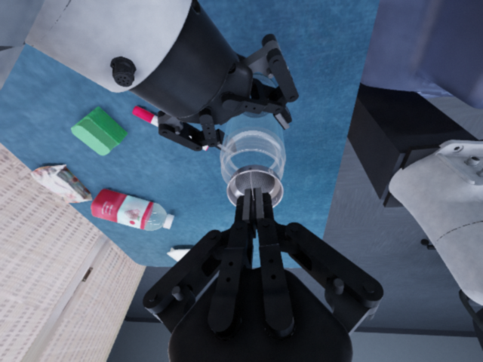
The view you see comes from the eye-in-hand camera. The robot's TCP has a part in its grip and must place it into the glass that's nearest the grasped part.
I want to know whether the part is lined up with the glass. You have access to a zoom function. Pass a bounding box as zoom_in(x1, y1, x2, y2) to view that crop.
zoom_in(200, 100, 330, 230)
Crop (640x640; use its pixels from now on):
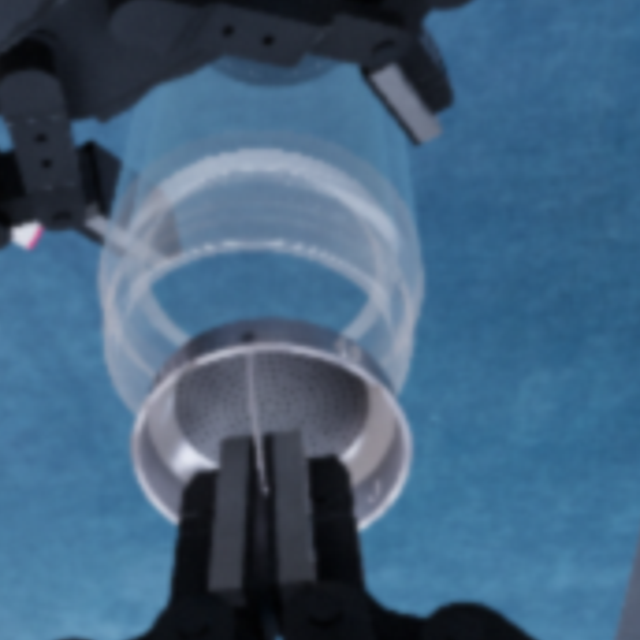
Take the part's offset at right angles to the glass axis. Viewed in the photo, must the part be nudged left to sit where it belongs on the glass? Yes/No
Yes
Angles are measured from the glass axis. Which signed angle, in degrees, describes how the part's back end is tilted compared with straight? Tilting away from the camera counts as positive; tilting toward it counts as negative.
-6°
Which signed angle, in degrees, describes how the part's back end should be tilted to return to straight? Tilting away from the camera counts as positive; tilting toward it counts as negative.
+6°
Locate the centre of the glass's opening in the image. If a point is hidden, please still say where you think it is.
(255, 362)
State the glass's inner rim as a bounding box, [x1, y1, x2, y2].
[119, 254, 394, 454]
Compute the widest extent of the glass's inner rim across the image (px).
275 px
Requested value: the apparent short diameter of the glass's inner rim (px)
200 px
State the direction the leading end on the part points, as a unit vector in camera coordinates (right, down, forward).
[0.06, -0.63, 0.78]
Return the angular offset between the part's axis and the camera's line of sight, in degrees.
39 degrees
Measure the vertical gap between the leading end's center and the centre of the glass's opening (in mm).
12 mm
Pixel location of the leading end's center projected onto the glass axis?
(253, 406)
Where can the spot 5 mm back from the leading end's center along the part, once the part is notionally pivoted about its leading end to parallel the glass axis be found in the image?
(270, 425)
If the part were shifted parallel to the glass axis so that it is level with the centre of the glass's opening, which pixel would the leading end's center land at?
(272, 363)
